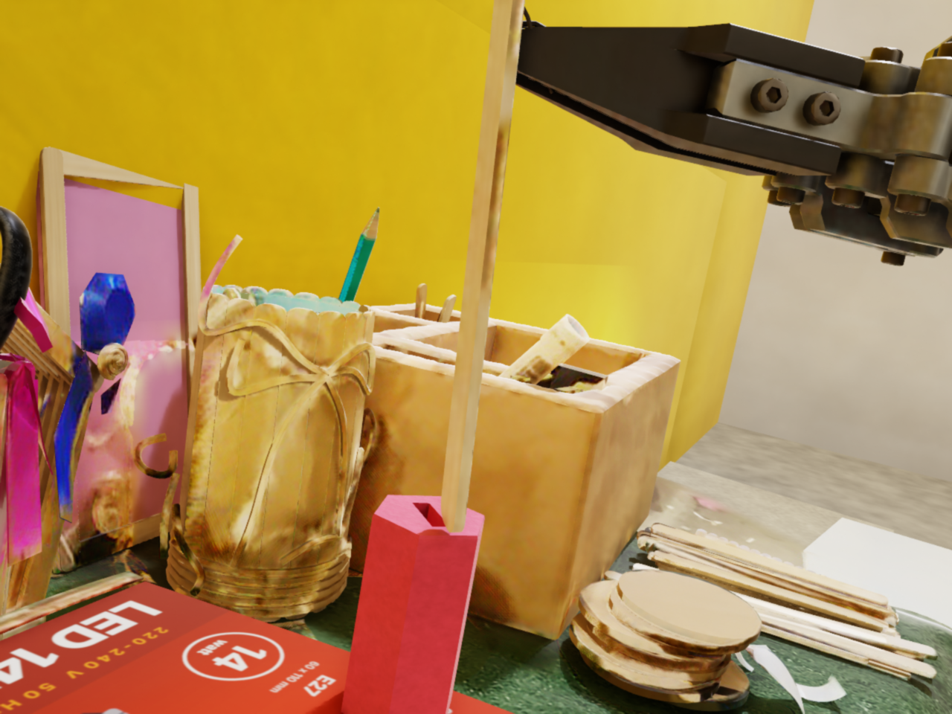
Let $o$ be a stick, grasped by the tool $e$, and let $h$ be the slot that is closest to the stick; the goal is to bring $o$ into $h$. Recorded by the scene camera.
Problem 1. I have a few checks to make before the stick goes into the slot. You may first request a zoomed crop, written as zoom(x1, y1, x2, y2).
zoom(290, 320, 580, 610)
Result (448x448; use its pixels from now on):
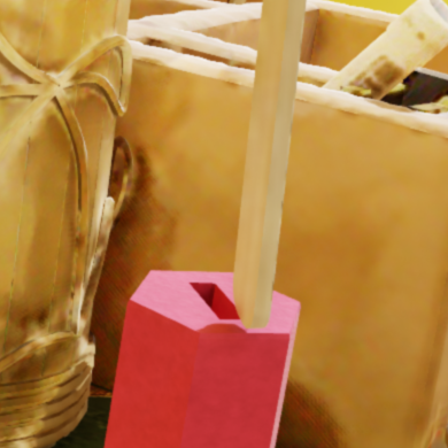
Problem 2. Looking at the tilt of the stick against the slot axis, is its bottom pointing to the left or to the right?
Right
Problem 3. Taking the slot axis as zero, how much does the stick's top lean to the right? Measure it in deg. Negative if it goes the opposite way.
-3.6
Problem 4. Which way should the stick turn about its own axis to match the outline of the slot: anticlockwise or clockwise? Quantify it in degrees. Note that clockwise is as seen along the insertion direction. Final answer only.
6.8° anticlockwise
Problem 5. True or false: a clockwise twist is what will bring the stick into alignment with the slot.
False
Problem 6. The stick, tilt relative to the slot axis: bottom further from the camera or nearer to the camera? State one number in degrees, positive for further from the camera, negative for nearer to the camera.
4.6
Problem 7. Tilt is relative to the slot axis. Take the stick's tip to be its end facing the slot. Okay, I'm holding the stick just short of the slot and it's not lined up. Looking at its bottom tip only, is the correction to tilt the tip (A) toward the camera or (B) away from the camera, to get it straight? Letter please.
A
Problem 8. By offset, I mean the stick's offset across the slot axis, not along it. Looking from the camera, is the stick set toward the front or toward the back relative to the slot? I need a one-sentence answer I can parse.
It is set toward the front.
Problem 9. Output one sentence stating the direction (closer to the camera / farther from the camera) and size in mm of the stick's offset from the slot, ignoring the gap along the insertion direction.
The stick is 9.0 mm closer to the camera.
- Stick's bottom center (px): (248, 319)
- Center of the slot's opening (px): (217, 300)
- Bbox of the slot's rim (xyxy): [188, 282, 247, 319]
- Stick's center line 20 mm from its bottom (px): (267, 155)
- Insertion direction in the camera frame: [-0.17, 0.97, 0.17]
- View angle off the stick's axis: 64.4°
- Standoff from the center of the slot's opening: 1.8 mm
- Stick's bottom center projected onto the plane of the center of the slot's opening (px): (246, 333)
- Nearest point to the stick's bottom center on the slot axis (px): (219, 287)
